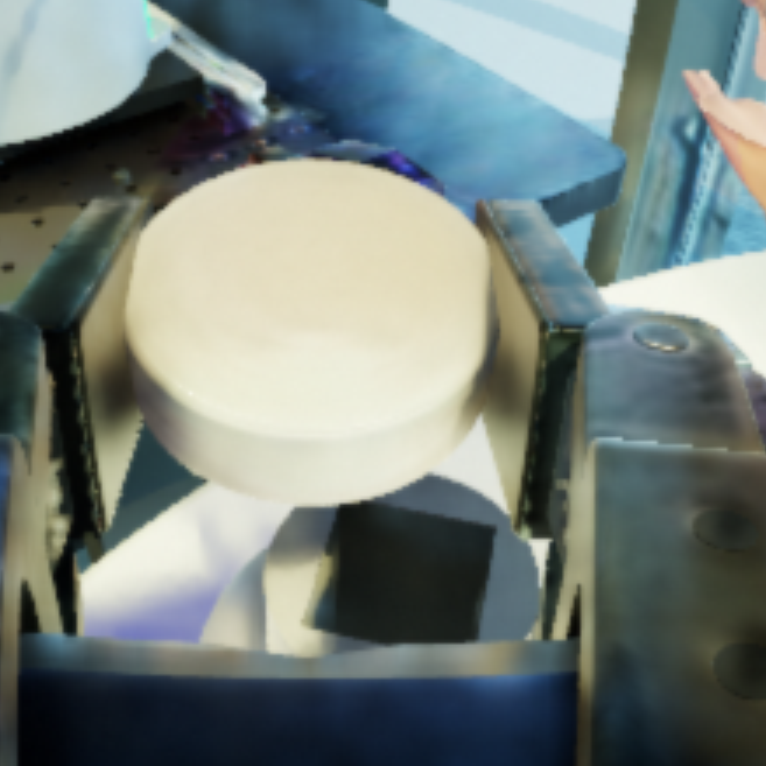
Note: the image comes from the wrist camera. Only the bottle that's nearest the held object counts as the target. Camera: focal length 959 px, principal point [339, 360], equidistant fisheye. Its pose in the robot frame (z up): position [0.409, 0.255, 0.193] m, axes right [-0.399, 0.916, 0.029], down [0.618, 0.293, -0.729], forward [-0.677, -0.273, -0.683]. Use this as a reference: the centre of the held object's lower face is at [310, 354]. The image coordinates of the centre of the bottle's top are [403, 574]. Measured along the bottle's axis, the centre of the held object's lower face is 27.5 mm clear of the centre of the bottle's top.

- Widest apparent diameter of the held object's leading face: 359 px
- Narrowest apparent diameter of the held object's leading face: 275 px
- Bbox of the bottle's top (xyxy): [263, 469, 538, 698]
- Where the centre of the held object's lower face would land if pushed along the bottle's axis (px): [309, 507]

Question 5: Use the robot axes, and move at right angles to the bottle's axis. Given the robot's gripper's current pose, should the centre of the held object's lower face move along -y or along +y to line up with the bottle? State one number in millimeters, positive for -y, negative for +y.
-15.2

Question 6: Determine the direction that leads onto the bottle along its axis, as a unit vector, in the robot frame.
[0.00, 0.00, -1.00]

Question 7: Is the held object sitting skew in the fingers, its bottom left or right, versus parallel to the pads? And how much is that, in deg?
Left, 1°

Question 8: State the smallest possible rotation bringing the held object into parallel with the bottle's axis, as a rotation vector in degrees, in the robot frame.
[3, -6, 0]

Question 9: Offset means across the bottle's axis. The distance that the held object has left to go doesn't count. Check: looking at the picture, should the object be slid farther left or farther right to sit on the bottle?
Farther right

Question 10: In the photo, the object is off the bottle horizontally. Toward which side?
The left side

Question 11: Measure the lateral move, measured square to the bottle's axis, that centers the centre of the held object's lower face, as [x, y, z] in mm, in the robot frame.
[4.8, 15.2, 0.0]

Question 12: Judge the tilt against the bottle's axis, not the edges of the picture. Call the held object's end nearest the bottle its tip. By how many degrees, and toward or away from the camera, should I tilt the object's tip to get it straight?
7 degrees, toward the camera.

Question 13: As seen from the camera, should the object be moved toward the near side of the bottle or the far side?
near

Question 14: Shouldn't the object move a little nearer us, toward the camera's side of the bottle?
Yes
